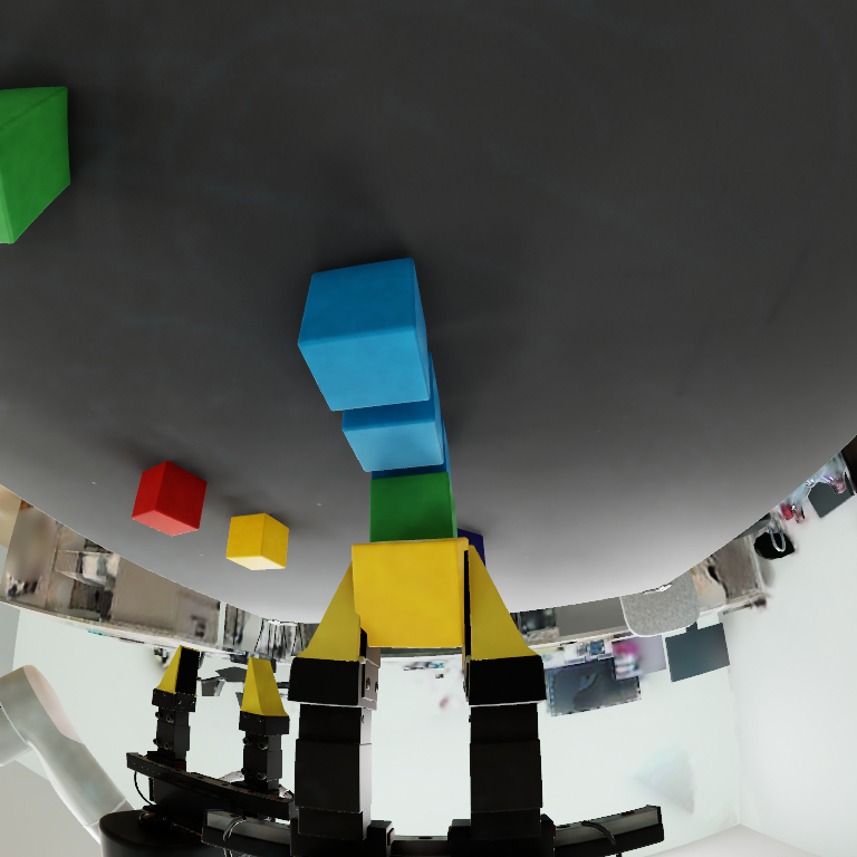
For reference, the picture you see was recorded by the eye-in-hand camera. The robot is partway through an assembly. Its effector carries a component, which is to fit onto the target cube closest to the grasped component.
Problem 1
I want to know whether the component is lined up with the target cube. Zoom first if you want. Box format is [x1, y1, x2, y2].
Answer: [190, 330, 530, 670]
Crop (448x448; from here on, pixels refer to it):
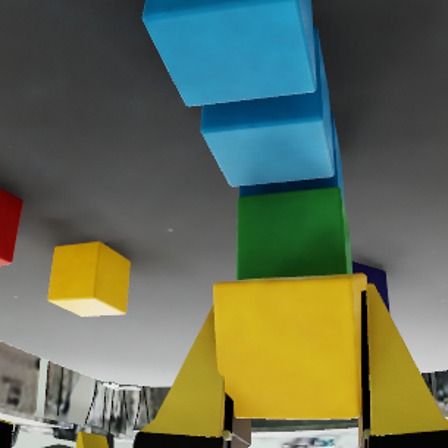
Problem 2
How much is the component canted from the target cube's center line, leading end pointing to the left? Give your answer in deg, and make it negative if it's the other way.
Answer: +1
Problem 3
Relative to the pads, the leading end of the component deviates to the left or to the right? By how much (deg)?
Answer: 0 degrees
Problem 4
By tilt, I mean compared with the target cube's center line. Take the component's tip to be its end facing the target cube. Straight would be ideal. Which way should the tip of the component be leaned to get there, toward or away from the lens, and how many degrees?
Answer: Away from the lens, 19°
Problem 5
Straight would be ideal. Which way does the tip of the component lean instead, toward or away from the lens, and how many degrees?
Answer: Toward the lens, 19°
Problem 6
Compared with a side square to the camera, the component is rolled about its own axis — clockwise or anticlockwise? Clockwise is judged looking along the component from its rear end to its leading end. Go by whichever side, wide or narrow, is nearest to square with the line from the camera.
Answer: anticlockwise
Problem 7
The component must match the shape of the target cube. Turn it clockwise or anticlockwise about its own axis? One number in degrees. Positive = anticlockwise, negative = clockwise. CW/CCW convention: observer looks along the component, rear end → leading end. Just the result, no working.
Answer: -5
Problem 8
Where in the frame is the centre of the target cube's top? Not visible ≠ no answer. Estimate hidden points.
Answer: [271, 156]
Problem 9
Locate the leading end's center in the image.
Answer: [295, 278]
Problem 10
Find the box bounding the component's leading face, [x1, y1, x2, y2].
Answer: [211, 272, 366, 282]
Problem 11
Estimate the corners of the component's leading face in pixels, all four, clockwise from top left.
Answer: [211, 282], [252, 278], [366, 272], [351, 276]
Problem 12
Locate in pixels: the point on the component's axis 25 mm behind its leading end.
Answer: [301, 383]
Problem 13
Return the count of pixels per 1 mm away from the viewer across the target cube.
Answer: 2.0
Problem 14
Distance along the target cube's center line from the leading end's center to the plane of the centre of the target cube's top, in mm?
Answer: 32.7 mm
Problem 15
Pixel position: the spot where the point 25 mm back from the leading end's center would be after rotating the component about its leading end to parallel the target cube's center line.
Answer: [299, 385]
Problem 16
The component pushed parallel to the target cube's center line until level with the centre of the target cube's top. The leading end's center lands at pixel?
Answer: [291, 155]
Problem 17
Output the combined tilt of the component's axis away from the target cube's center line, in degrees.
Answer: 20 degrees
